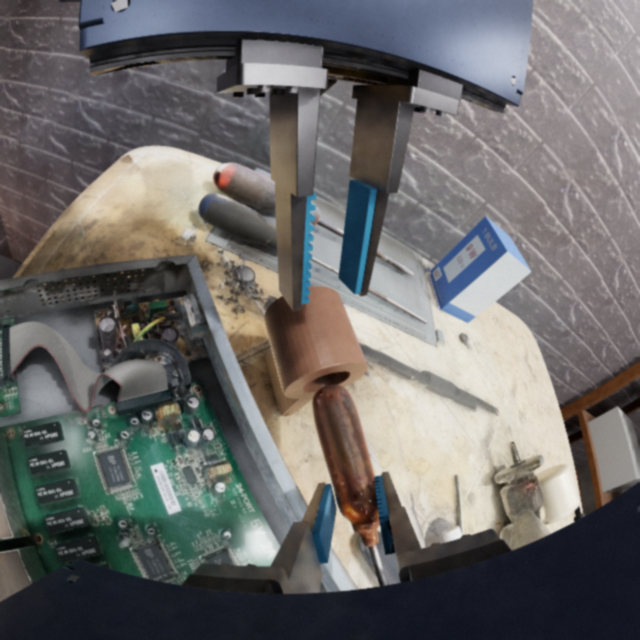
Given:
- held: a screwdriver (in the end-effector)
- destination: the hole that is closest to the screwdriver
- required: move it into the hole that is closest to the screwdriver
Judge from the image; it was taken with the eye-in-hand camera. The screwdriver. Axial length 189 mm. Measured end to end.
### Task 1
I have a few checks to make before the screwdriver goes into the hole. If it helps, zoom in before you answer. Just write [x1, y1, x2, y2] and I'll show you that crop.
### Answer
[220, 330, 410, 520]
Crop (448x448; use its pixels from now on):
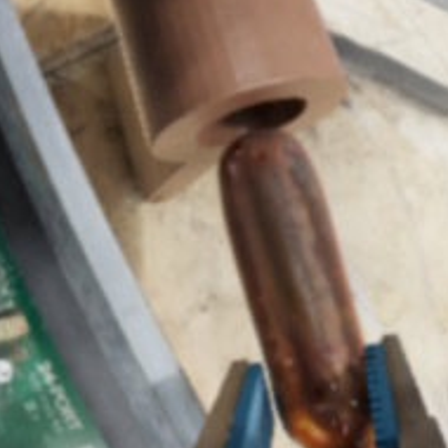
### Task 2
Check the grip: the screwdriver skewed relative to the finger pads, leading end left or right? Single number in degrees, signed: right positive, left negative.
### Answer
-7
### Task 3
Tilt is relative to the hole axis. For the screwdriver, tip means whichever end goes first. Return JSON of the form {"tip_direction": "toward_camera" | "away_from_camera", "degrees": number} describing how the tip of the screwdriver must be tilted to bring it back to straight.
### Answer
{"tip_direction": "toward_camera", "degrees": 12}
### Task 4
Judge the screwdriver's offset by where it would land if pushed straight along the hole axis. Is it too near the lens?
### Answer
No
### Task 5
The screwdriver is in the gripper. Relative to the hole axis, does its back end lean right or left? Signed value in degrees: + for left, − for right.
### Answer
3
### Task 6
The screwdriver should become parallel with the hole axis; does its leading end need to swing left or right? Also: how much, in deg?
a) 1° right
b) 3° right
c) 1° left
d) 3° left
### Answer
d
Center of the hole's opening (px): (251, 123)
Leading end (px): (254, 138)
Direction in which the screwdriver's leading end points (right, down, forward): [-0.22, -0.74, 0.64]
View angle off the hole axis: 74°
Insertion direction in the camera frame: [-0.29, -0.84, 0.46]
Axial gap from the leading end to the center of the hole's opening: 2.4 mm
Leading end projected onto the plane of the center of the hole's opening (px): (251, 129)
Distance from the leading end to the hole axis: 5.2 mm
